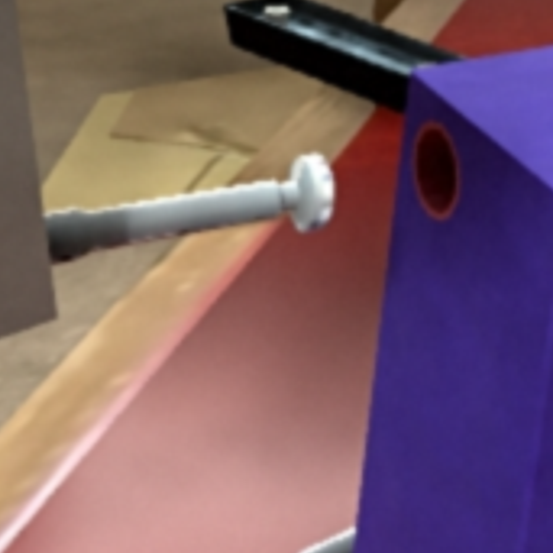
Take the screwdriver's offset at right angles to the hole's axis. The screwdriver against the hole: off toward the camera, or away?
toward the camera
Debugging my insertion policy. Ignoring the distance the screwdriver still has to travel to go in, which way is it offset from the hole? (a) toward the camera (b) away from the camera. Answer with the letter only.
a
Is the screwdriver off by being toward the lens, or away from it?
Toward the lens, 3.4 mm.
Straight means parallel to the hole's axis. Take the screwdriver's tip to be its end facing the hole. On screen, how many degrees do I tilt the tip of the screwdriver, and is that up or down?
3.2°, up
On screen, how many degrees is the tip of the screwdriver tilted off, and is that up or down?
3.2°, down
